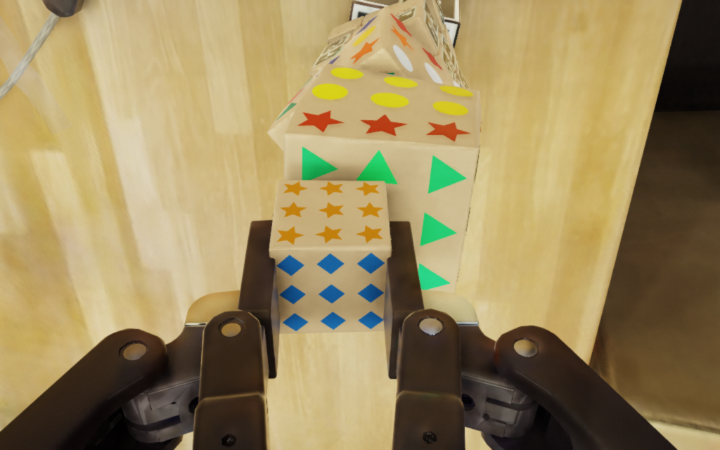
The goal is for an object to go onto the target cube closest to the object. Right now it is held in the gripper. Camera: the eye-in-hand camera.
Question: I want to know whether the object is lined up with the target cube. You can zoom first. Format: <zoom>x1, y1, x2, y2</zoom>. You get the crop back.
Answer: <zoom>70, 0, 510, 440</zoom>
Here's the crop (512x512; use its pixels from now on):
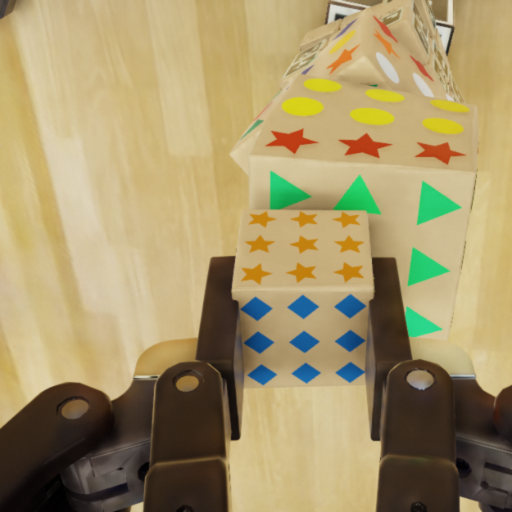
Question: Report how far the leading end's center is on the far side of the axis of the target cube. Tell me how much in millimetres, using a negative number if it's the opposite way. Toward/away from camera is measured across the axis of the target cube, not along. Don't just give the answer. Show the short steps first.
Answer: Leading end at (304, 257), target cube at (352, 261)
Gap along the axis ≈ 6.4 mm
Pushed straight on, it lands at (309, 244)
Its miss has a component of 5.2 px towards the camera
Scale that way ≈ 3.26 px/mm
Offset = 5.2 / 3.26 = 1.6 mm
So: -1.6
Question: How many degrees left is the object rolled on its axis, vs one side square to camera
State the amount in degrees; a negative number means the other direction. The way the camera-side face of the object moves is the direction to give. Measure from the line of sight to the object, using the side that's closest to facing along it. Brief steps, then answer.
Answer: Across its leading end, its midline runs from (244, 258) to (364, 257)
Square to the camera, that would run from (244, 257) to (364, 258)
So it's rolled about 1° left
So: 1
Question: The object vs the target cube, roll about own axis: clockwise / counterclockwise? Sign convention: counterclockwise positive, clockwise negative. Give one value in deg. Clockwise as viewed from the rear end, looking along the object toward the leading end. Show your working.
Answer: Across its leading end, its midline runs from (244, 258) to (364, 257)
Matched to the target cube, that would run from (244, 256) to (364, 258)
So it's rolled about 2° counterclockwise
So: 2
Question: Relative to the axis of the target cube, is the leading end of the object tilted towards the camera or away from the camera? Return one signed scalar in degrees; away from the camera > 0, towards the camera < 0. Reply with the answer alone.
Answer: -3
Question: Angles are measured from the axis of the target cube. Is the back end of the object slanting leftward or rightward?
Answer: It slants rightward.
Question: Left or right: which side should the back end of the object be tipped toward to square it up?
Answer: Left
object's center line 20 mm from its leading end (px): (304, 310)
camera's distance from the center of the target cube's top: 19.0 cm
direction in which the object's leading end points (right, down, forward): [-0.03, -0.61, 0.79]
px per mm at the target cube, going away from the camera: 3.2
